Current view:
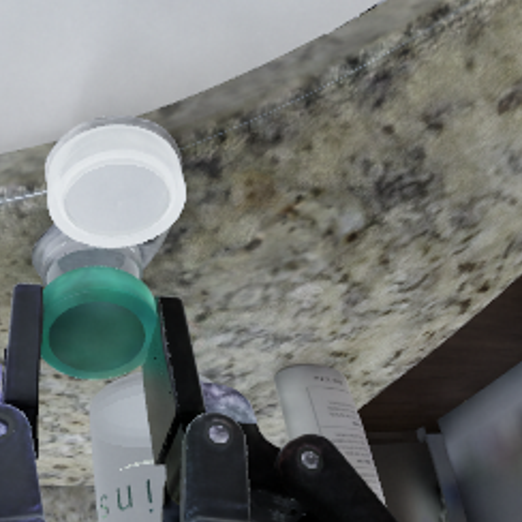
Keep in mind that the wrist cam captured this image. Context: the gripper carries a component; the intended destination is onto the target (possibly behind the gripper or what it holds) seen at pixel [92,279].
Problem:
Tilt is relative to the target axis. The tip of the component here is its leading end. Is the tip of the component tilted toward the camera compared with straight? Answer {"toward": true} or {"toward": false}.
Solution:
{"toward": false}
